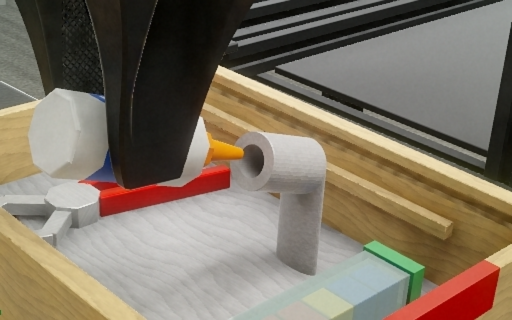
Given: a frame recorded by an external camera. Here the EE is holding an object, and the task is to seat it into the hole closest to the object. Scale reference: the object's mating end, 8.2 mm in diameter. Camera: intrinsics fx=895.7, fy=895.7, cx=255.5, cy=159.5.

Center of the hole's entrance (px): x=251, y=161
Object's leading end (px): x=239, y=153
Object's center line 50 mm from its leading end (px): x=127, y=141
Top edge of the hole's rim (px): x=252, y=144
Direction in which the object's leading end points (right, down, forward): [0.68, 0.07, 0.73]
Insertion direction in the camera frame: [0.67, 0.06, 0.74]
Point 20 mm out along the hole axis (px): x=211, y=157
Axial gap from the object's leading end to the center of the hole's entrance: 3 mm
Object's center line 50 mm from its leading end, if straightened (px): x=129, y=143
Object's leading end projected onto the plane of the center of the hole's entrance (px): x=246, y=154
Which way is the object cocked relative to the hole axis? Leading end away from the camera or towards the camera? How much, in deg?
Towards, 1°
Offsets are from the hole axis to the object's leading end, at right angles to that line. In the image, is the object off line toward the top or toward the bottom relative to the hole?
Toward the top
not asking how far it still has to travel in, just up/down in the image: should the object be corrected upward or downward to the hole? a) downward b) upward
a
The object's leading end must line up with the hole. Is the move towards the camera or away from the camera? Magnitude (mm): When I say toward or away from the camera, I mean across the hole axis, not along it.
Towards, 3 mm
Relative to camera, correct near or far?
Near
